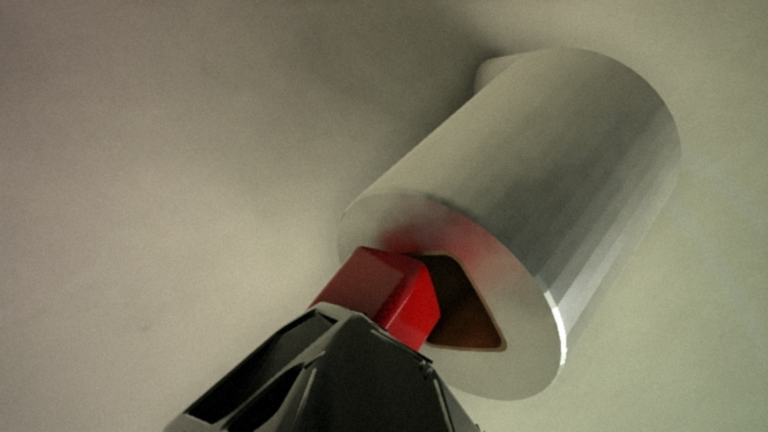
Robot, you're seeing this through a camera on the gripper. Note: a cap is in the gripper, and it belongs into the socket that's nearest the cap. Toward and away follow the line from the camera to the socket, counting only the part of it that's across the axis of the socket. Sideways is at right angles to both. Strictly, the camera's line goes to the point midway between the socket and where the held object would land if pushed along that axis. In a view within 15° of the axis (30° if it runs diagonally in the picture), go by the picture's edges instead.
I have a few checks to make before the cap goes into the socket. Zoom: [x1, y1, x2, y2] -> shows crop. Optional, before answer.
[240, 100, 560, 420]
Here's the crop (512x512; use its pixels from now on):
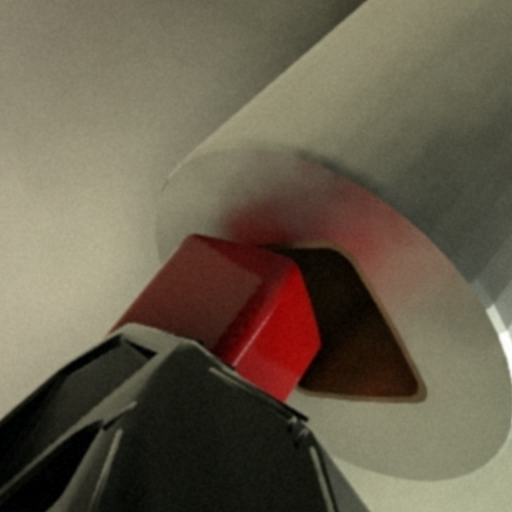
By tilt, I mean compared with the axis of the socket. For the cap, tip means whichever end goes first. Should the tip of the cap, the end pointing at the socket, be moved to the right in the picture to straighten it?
Yes
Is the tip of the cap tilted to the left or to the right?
The tip is tilted to the left.
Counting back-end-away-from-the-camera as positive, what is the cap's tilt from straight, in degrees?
2 degrees
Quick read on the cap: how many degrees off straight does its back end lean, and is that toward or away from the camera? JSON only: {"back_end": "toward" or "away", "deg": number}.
{"back_end": "away", "deg": 2}
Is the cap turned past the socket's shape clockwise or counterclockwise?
clockwise
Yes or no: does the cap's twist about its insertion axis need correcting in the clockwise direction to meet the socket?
No
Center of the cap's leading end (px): (254, 290)
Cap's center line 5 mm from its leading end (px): (221, 335)
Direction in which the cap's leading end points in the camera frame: [0.52, -0.64, 0.57]
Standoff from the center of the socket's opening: 1 mm
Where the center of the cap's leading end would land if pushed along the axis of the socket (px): (263, 280)
